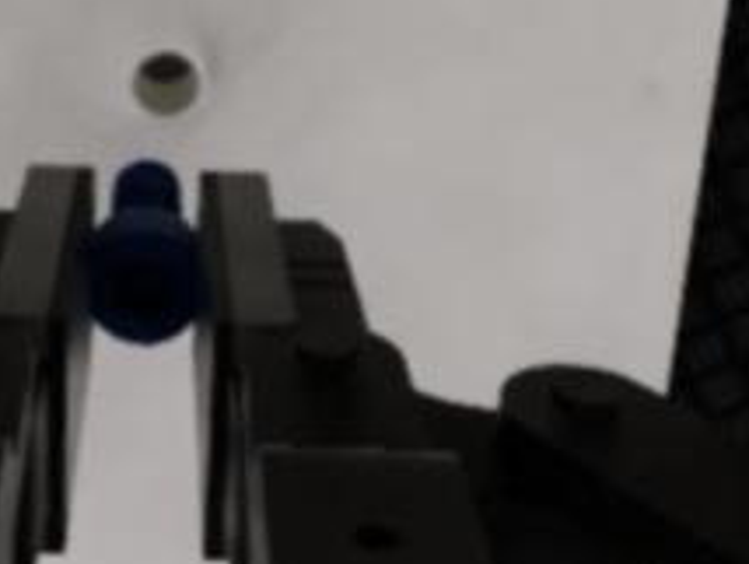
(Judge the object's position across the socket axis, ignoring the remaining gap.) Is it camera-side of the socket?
No.
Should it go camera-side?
Yes.
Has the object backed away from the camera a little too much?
Yes
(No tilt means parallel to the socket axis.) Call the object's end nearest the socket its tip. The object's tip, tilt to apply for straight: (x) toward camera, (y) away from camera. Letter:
x
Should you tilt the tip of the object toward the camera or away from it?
toward
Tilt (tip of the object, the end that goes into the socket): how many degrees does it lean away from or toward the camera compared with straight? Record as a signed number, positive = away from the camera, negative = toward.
2°
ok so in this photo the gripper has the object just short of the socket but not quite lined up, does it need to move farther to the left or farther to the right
farther to the right
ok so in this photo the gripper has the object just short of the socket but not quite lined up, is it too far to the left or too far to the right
too far to the left
